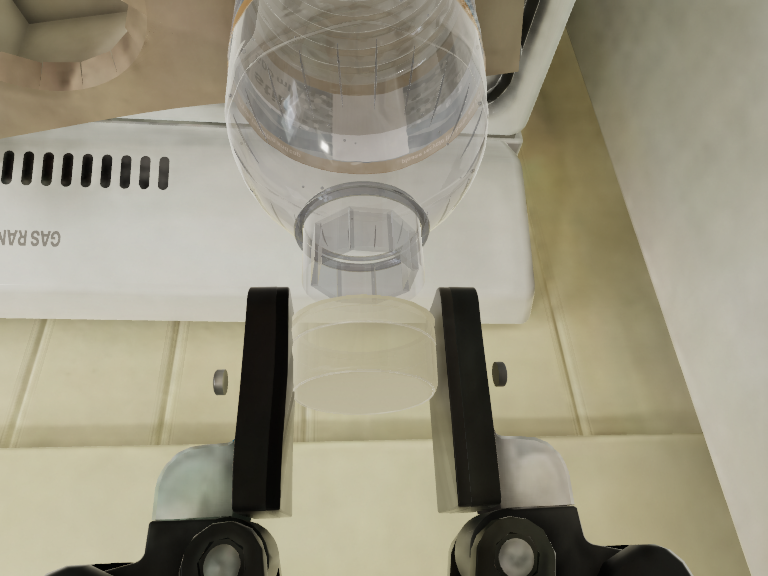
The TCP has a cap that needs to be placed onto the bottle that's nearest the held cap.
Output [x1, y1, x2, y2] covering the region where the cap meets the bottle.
[250, 160, 530, 440]
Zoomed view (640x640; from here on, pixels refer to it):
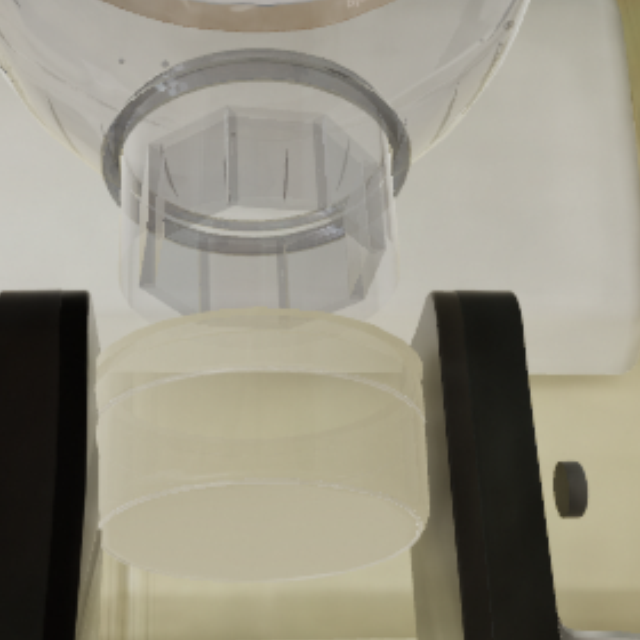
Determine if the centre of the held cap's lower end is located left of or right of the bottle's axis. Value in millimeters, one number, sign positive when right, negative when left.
-0.5
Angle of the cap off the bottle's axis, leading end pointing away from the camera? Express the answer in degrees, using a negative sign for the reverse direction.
-4
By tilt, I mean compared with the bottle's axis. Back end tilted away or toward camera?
away
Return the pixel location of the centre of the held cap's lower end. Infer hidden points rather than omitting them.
[257, 382]
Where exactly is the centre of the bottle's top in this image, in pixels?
[260, 268]
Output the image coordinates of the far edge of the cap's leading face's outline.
[259, 444]
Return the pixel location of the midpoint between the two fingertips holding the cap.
[256, 330]
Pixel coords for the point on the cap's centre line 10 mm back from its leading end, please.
[259, 498]
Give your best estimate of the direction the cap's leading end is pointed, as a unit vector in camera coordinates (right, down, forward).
[-0.03, -0.88, 0.47]
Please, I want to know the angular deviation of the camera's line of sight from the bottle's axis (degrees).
57
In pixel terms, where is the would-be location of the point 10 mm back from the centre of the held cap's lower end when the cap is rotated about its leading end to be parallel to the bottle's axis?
[260, 494]
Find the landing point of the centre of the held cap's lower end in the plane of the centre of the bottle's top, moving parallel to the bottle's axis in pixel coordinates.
[253, 263]
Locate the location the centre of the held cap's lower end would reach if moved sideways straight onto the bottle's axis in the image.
[264, 386]
